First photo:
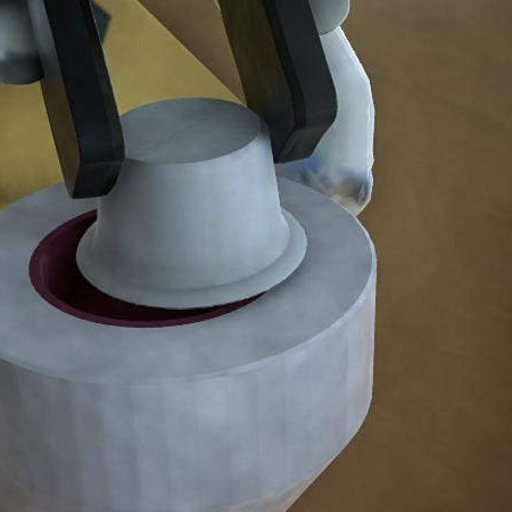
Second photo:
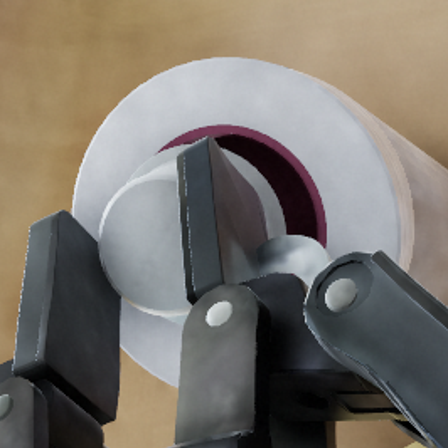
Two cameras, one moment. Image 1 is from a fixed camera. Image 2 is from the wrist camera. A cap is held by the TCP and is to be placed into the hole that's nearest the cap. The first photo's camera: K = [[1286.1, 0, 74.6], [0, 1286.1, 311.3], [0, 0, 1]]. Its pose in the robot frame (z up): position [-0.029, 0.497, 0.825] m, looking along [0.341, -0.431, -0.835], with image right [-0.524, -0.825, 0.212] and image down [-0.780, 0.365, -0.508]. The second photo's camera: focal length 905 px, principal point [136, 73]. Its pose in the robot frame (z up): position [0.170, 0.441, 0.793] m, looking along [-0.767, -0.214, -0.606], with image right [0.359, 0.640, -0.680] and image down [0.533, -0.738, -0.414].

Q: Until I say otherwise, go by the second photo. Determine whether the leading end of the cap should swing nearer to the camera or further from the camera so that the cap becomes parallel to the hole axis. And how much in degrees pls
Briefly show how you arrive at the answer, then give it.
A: Leading end at [197, 234]
20 mm back along its center line: [165, 243]
If it were straight, that would be at [164, 244]
The difference has a component of 1.4 px nearer to the camera
At about 4.77 px/mm, that's 1.4 / 4.77 = 0.3 mm
Its tail end leans asin(0.3 / 20) = 1° that way, so its leading end points further from the camera
Answer: 1 degree nearer
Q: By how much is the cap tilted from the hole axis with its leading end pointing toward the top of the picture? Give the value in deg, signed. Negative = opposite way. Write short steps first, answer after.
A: Leading end at [197, 234]
20 mm back along its center line: [165, 243]
If it were straight, that would be at [164, 244]
The difference has a component of 0.4 px toward the top of the picture
At about 5.22 px/mm, that's 0.4 / 5.22 = 0.1 mm
Its tail end leans asin(0.1 / 20) = 0° that way
Answer: 0
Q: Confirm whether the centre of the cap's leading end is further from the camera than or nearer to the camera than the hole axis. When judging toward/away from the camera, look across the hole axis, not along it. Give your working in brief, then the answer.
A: The second photo: leading end at [197, 234], hole at [223, 227]
The first photo: leading end at [190, 248], hole at [156, 257]
Let g be the gap along the axis, d the offset away from the second photo's camera, and s the offset downward in the second photo
s ≈ 0.0 mm
In the second photo it looks 5.8 mm out along the axis: 0.31 g + 0.95 d = 5.8
In the first photo it looks 1.0 mm out along the axis: 0.87 g + 0.05 d + 0.5 s = 1.0
Solving: g = 0.8 mm, d = 5.8 mm
Answer: further
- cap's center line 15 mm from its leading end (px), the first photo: [184, 169]
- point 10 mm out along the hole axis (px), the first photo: [152, 205]
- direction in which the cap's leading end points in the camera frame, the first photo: [0.11, 0.84, 0.53]
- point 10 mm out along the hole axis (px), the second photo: [208, 231]
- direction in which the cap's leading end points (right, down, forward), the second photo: [0.38, 0.08, 0.92]
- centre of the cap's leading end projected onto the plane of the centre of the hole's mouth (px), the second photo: [198, 234]
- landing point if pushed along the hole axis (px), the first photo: [190, 252]
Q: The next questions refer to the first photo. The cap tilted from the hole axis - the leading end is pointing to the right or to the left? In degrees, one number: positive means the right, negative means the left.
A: +1
